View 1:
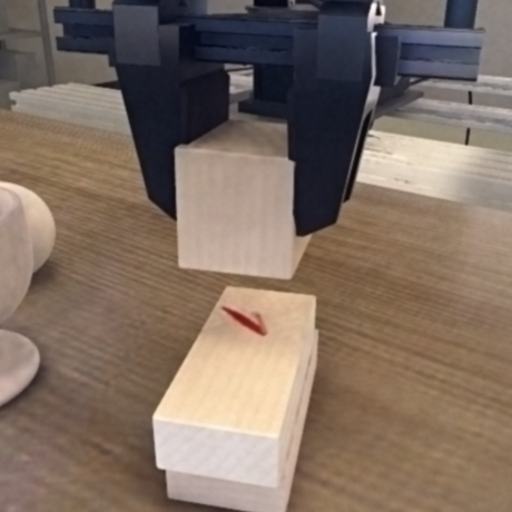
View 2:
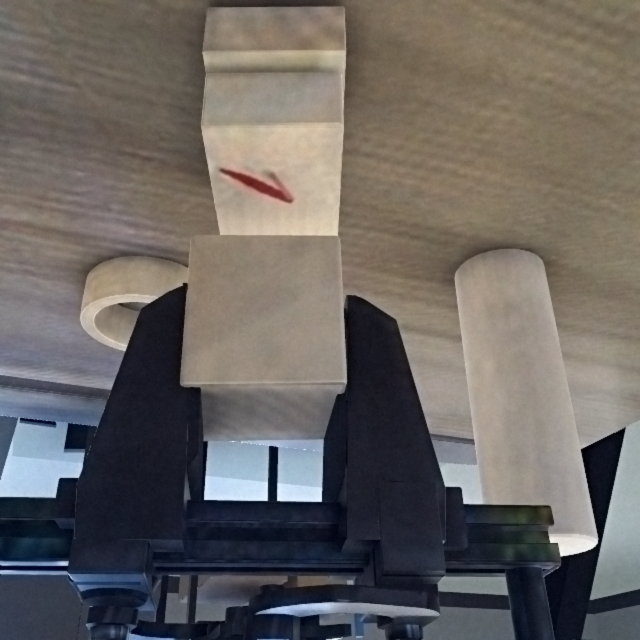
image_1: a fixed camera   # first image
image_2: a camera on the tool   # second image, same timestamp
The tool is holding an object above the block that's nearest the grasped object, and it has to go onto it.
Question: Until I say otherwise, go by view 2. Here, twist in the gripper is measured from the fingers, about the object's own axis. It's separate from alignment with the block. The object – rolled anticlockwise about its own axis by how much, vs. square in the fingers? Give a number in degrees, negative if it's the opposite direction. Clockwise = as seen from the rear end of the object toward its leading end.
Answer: 3

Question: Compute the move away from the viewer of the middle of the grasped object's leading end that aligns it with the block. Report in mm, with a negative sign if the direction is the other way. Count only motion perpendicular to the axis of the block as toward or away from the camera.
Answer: 10.4

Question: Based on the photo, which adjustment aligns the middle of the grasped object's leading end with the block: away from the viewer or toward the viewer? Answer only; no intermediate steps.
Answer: away

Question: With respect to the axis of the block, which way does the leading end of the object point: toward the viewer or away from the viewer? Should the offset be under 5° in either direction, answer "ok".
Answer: ok

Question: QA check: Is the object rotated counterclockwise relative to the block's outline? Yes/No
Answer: No

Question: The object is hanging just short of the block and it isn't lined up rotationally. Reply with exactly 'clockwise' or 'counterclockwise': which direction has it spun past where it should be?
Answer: clockwise

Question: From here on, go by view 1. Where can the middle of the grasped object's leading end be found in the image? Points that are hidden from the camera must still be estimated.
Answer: [250, 249]

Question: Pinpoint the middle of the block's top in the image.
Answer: [247, 345]

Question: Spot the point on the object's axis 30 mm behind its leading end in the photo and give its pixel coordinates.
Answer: [250, 140]

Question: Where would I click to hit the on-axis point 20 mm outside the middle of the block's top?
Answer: [247, 279]

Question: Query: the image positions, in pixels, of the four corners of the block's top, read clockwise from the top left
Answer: [226, 284], [317, 294], [279, 436], [150, 416]

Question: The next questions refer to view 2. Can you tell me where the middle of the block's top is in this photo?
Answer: [277, 217]

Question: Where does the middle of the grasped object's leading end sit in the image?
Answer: [265, 275]

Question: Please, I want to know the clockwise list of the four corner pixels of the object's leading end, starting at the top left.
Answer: [188, 229], [340, 234], [329, 313], [201, 310]

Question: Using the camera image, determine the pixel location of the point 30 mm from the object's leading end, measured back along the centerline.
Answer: [260, 410]

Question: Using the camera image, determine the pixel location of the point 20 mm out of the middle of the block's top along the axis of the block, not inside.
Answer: [276, 289]

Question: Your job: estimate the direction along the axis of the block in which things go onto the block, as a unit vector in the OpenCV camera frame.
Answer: [-0.01, -0.87, 0.49]

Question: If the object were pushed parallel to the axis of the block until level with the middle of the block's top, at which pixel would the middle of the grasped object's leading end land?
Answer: [268, 188]

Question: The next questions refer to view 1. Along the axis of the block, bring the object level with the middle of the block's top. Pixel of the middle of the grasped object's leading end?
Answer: [250, 322]

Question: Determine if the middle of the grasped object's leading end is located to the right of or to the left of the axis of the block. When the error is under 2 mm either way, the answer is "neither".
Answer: neither

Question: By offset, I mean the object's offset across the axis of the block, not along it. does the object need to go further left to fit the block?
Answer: yes
